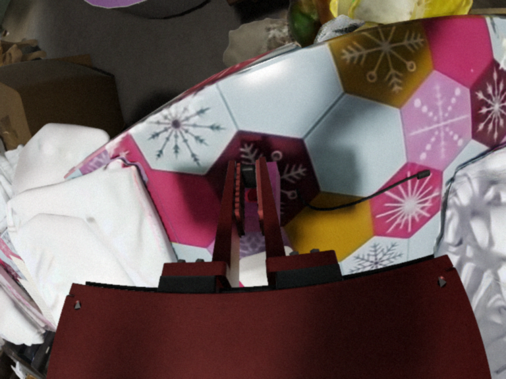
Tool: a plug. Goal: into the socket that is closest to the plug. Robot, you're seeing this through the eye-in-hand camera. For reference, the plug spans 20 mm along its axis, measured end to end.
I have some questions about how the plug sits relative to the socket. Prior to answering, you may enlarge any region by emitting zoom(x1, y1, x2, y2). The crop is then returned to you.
zoom(200, 140, 300, 240)
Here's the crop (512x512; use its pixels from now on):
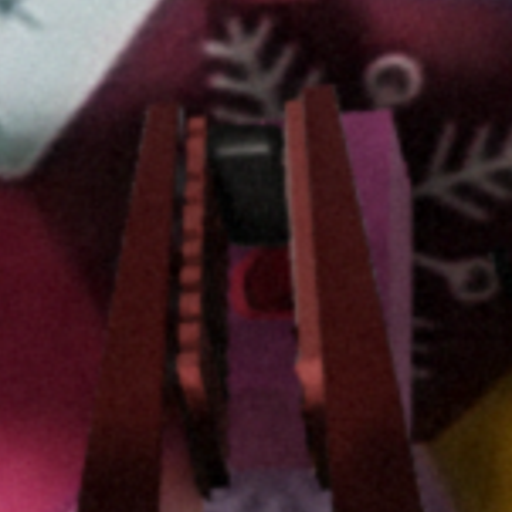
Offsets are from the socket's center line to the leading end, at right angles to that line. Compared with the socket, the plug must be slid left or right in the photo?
Right
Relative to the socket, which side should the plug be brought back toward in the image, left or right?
Right
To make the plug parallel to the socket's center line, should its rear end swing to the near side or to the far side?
near side
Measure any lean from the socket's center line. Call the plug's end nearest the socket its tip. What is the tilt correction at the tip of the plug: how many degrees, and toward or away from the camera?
3° away from the camera
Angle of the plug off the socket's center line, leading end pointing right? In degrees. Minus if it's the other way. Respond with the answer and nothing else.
-7
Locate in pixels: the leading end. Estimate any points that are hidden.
(263, 236)
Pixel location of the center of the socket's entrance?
(294, 278)
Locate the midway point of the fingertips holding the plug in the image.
(252, 168)
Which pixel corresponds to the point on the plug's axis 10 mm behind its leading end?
(253, 184)
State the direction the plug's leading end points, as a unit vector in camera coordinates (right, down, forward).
[0.12, 0.63, 0.77]
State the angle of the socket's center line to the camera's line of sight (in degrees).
35°
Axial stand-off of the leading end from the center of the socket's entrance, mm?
11.1 mm
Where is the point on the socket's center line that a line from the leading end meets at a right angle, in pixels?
(277, 232)
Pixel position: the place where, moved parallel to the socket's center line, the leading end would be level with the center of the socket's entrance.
(281, 281)
